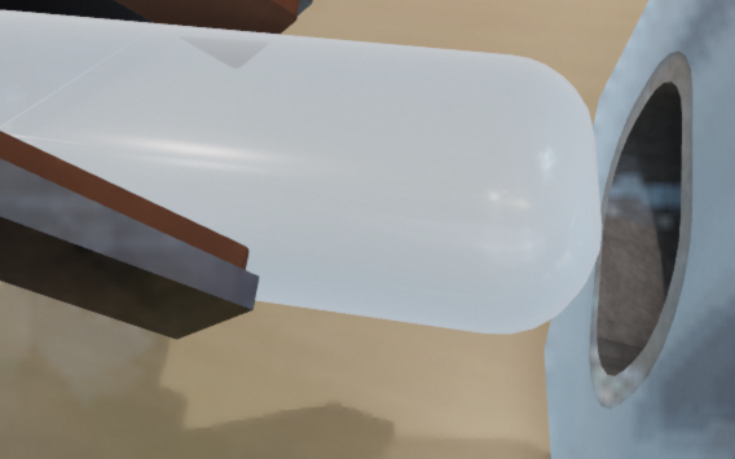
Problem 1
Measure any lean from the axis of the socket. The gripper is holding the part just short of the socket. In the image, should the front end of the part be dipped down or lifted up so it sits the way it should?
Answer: down
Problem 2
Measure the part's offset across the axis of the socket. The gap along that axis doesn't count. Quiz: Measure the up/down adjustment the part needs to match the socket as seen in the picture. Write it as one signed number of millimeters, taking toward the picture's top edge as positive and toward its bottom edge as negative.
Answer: -1.6 mm
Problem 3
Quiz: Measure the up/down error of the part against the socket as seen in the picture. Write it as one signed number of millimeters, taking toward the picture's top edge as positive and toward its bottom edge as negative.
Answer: +1.6 mm
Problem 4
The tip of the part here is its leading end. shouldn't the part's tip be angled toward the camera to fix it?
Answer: yes
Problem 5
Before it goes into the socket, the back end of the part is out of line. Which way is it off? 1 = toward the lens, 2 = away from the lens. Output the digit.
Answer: 1
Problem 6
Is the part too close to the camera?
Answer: Yes.
